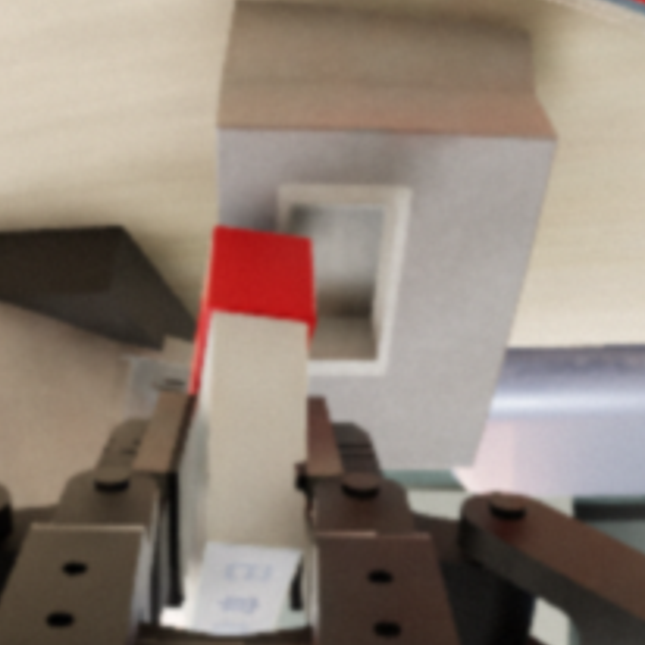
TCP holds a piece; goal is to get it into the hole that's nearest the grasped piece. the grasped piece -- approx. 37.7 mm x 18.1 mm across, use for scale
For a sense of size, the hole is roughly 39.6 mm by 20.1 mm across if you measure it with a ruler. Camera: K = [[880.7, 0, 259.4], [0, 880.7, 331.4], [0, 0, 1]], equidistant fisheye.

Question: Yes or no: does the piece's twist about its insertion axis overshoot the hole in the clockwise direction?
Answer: Yes
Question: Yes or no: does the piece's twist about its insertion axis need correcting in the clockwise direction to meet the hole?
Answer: No
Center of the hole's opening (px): (337, 288)
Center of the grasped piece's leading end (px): (247, 308)
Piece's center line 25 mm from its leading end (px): (244, 403)
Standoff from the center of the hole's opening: 4.2 mm
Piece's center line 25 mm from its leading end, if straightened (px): (245, 402)
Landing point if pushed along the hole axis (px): (248, 294)
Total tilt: 1°
